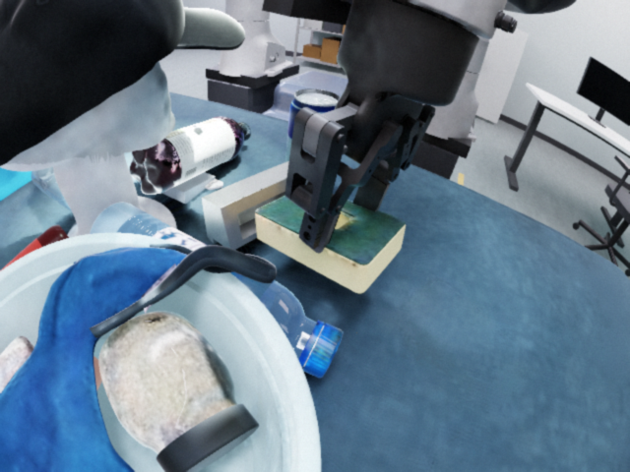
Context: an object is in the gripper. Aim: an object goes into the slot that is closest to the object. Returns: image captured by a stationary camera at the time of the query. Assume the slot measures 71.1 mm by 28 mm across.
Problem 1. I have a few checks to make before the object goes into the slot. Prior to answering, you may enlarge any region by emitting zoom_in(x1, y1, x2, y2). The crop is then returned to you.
zoom_in(150, 120, 440, 410)
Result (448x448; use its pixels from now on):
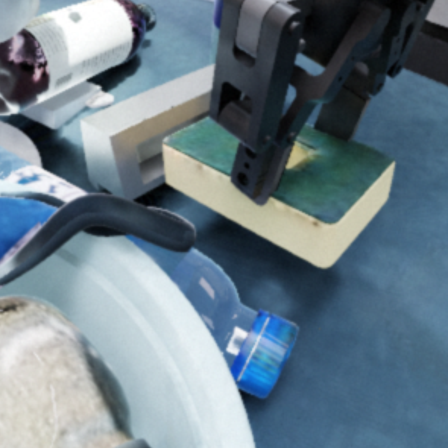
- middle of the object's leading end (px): [203, 138]
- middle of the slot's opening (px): [184, 142]
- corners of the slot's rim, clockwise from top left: [134, 145], [222, 103], [227, 140], [143, 185]
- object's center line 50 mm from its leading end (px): [269, 167]
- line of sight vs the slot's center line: 42 deg
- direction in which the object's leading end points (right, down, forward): [-0.78, -0.36, 0.52]
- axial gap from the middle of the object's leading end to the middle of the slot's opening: 22.5 mm
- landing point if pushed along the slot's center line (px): [180, 128]
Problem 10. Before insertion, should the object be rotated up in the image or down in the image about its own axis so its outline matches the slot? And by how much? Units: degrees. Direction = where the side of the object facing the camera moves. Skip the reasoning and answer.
down, 3 deg
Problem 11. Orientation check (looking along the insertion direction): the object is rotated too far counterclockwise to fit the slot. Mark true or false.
False
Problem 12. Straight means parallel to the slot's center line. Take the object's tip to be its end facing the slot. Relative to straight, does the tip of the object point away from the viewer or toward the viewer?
toward
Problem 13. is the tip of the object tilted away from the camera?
no
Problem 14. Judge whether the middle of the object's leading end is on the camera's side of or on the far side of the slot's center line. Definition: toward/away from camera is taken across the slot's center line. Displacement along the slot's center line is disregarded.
camera's side
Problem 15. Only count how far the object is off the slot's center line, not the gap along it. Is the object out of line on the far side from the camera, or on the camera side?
On the camera side, 7.5 mm.
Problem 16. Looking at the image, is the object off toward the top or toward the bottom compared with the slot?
It's off toward the top of the image.
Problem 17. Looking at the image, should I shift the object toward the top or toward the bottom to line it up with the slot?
Shift it toward the bottom of the image.
